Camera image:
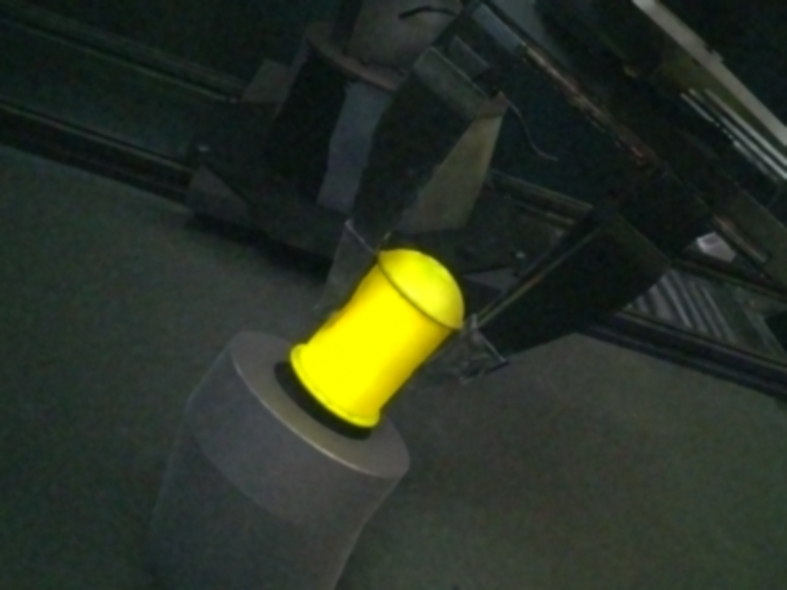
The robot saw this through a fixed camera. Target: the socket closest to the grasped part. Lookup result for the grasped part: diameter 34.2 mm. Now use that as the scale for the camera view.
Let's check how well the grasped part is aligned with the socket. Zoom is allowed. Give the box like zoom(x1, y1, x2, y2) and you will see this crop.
zoom(250, 190, 560, 500)
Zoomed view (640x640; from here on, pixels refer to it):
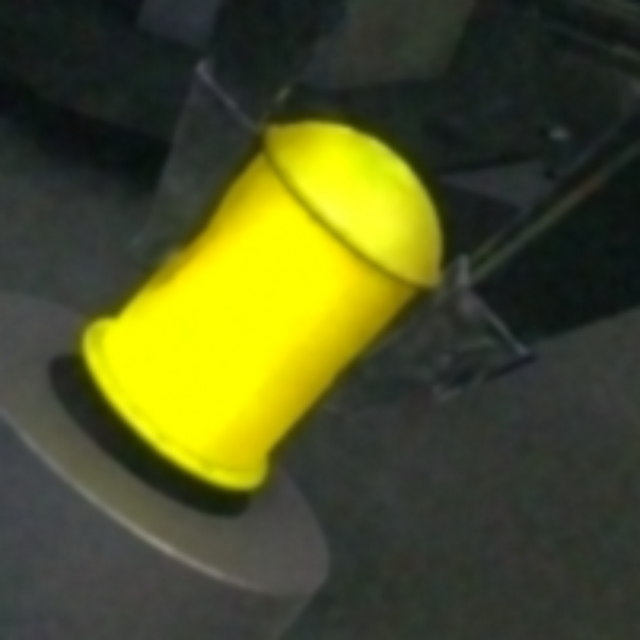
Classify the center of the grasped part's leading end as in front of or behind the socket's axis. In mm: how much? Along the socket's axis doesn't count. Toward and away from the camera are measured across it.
0.3 mm in front
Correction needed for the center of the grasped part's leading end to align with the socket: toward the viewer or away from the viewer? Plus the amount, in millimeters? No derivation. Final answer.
0.3 mm away
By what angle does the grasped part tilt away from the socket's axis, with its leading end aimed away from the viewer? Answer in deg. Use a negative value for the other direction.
4
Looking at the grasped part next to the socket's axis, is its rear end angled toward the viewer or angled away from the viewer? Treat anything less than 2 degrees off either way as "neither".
toward
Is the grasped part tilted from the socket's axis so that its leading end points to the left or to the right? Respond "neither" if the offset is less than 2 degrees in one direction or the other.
left
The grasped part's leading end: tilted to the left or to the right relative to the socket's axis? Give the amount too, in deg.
4 degrees left
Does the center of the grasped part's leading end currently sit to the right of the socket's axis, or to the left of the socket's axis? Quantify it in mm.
0.2 mm right
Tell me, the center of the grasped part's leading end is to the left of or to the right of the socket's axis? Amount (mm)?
0.2 mm right
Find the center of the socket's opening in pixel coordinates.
[150, 433]
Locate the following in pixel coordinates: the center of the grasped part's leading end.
[172, 406]
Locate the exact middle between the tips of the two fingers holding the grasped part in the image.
[235, 340]
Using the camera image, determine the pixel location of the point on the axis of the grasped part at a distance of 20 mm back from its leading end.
[258, 310]
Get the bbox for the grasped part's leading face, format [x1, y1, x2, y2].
[80, 324, 262, 492]
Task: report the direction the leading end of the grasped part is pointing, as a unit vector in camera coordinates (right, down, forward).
[-0.64, 0.72, 0.26]
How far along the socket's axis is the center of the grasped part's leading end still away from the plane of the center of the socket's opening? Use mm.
5.5 mm
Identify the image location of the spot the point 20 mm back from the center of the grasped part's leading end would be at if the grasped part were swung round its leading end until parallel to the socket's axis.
[253, 302]
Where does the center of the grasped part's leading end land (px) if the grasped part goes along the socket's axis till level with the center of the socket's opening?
[151, 434]
